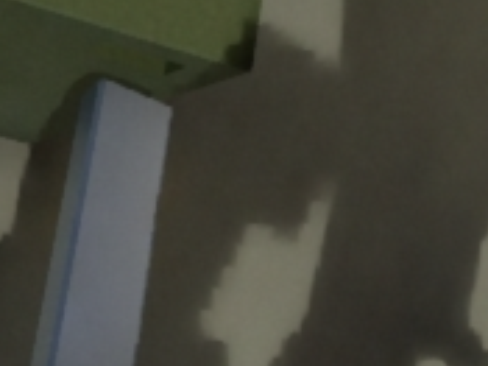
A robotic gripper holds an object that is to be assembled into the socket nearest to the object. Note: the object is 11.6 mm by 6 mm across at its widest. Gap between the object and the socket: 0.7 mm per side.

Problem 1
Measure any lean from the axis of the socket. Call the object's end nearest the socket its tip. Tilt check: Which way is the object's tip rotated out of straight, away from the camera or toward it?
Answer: The tip is rotated 19° away from the camera.
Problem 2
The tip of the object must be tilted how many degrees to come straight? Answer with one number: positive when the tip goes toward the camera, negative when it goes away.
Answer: +19°
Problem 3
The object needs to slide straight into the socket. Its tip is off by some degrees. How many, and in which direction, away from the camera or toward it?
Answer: 19 degrees, away from the camera.
